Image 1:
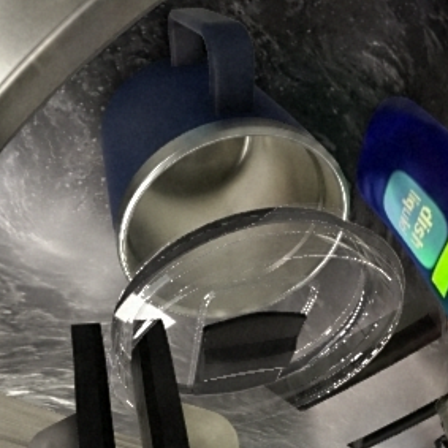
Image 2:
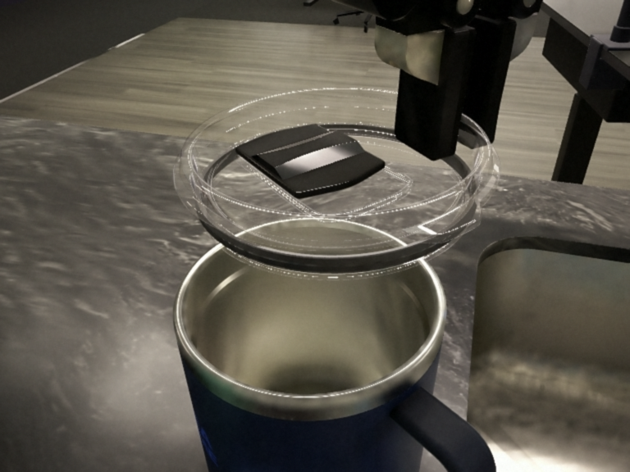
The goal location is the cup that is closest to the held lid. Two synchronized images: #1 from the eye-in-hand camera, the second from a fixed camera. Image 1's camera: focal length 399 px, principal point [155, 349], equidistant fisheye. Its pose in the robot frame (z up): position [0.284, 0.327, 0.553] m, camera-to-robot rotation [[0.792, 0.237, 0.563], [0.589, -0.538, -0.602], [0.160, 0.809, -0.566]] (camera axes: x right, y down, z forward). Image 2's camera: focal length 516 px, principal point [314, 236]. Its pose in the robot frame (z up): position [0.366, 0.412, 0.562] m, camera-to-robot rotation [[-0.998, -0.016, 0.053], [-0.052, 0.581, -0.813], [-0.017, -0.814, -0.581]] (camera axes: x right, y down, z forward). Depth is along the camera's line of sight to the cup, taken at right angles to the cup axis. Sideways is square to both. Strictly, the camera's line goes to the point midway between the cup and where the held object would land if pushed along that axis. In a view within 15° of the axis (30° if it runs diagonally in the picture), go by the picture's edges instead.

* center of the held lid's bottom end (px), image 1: [247, 311]
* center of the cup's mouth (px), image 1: [241, 240]
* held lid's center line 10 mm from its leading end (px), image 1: [257, 337]
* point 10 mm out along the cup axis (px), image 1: [250, 259]
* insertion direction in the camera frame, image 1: [-0.16, -0.81, 0.57]
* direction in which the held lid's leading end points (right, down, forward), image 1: [-0.17, -0.82, 0.55]
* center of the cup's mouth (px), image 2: [309, 289]
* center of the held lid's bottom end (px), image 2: [334, 196]
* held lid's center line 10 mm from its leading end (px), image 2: [334, 166]
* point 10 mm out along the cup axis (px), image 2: [308, 266]
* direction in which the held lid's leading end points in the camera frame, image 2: [0.04, 0.82, 0.57]
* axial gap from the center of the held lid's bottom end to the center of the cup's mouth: 34 mm
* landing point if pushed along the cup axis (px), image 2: [334, 281]
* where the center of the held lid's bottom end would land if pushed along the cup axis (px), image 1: [217, 239]

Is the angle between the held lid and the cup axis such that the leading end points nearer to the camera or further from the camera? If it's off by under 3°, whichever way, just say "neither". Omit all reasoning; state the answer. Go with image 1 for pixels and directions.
neither

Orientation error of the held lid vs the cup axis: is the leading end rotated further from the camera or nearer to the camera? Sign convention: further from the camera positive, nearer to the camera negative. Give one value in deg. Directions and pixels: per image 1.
-1

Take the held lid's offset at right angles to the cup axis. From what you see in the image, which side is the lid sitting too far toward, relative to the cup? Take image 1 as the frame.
The left

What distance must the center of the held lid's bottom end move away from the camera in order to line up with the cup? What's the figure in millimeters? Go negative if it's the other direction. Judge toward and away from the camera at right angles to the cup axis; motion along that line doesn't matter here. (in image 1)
+5

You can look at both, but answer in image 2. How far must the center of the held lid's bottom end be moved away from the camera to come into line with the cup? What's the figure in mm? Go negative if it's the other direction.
-4

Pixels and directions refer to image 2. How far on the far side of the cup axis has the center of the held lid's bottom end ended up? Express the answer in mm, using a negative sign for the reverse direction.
+4
